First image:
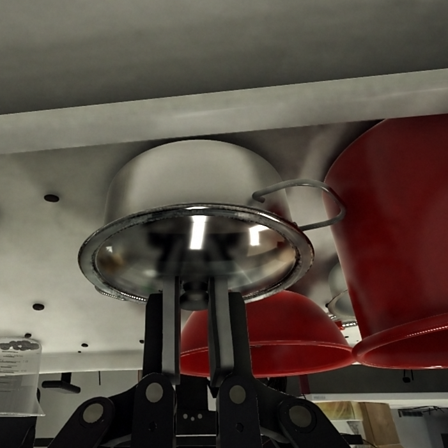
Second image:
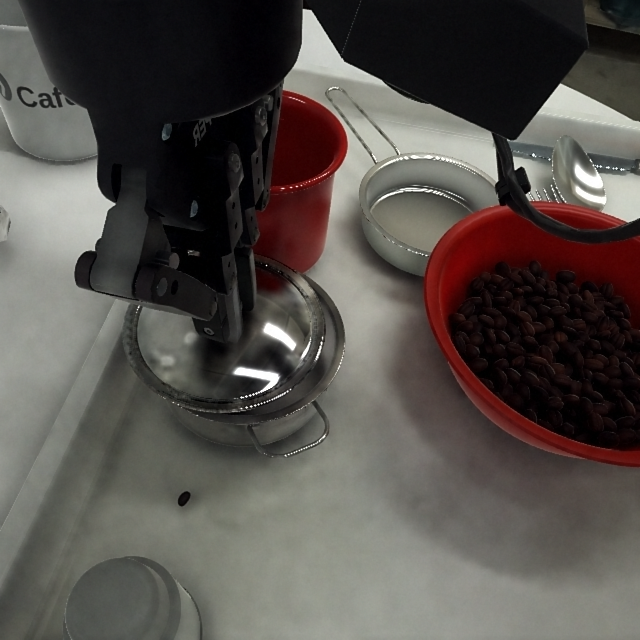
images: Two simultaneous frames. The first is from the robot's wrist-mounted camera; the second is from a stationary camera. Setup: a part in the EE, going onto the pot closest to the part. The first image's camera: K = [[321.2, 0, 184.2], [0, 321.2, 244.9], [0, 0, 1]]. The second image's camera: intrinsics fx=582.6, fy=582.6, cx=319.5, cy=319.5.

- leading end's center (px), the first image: (194, 267)
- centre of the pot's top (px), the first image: (197, 268)
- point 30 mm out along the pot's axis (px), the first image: (199, 333)
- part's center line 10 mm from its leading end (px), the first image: (195, 289)
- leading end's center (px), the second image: (225, 325)
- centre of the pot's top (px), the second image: (245, 333)
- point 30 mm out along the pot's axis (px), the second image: (244, 294)
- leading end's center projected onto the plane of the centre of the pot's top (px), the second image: (226, 330)
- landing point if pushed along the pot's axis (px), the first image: (194, 259)
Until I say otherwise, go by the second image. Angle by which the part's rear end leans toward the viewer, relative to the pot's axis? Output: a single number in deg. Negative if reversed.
0.3
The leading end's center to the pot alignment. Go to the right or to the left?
right
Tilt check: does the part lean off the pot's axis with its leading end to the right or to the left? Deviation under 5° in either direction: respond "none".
none
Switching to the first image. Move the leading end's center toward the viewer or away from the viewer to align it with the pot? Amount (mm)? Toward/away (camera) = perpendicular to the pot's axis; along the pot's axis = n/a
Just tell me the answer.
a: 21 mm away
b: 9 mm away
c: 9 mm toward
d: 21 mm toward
b
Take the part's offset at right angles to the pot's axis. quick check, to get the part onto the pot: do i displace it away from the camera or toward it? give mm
away from the camera, 9 mm
